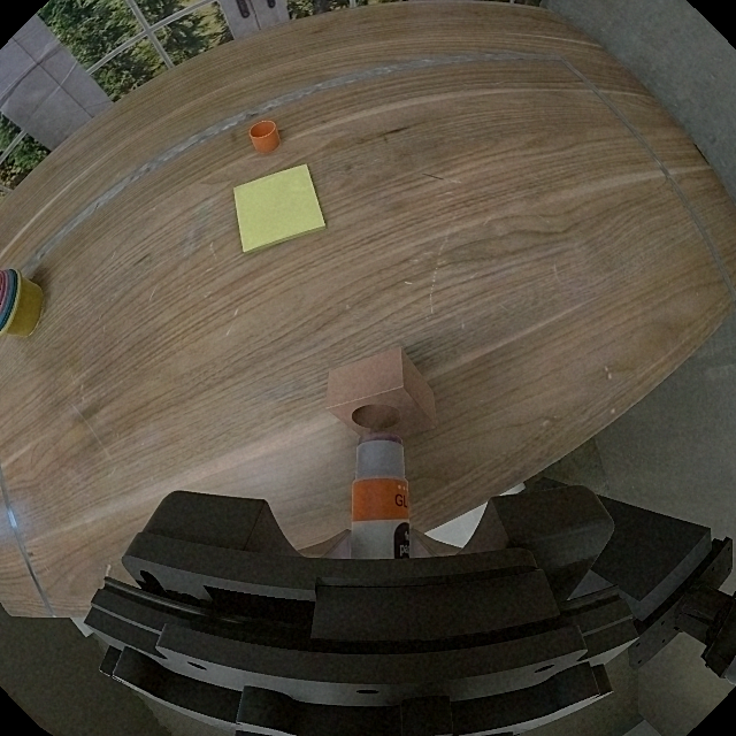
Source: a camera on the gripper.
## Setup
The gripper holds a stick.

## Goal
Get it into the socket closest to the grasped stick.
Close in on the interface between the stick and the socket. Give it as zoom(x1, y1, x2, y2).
zoom(270, 350, 500, 580)
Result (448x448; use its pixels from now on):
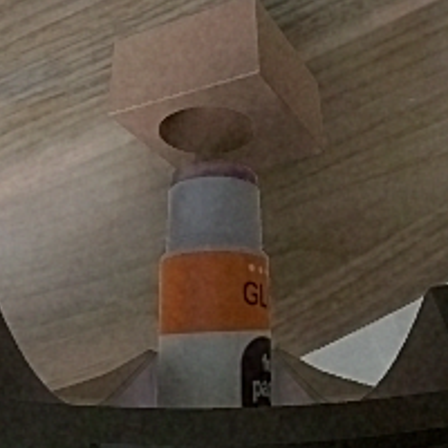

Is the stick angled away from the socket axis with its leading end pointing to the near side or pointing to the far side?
near side

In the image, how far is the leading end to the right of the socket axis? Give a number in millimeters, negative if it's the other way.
1.7

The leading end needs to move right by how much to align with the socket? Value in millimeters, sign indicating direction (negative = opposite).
-1.7

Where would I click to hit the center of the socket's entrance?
(207, 131)

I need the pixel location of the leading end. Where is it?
(213, 173)

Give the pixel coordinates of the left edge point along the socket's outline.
(158, 131)

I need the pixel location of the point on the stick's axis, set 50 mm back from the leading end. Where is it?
(214, 358)

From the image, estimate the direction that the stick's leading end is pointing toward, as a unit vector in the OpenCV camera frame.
[0.01, -0.83, 0.57]

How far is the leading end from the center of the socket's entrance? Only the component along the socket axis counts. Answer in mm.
13.0 mm

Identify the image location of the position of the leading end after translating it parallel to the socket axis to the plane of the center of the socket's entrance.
(213, 131)
